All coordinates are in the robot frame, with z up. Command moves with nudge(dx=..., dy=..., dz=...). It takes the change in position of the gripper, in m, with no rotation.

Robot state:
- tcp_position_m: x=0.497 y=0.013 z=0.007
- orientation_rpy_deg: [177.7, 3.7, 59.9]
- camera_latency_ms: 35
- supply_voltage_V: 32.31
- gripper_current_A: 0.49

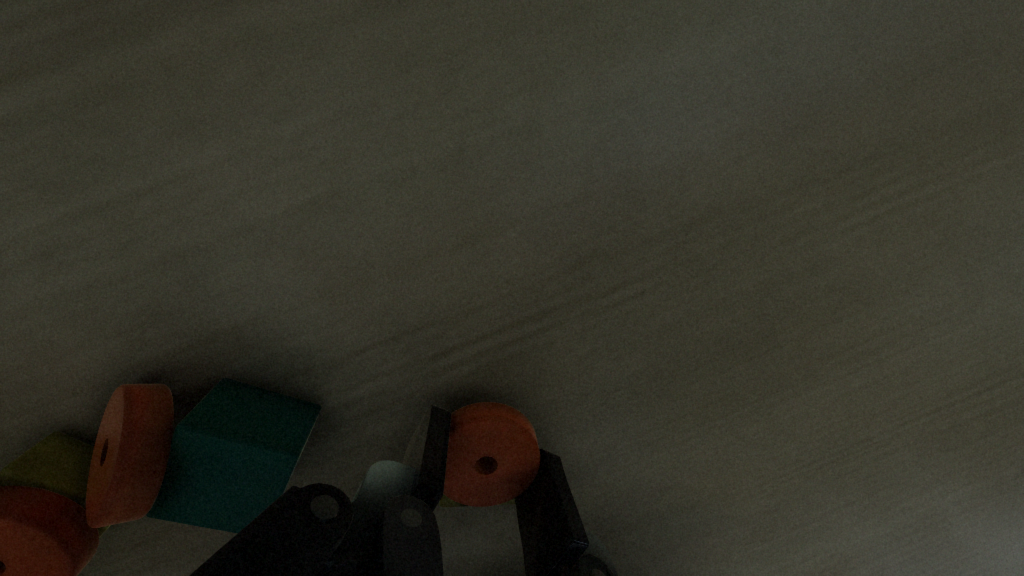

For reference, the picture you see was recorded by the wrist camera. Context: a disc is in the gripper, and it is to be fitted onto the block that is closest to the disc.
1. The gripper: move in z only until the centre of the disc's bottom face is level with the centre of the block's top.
nudge(dx=0.000, dy=0.000, dz=-0.001)
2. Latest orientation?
[177.7, 3.7, 59.9]
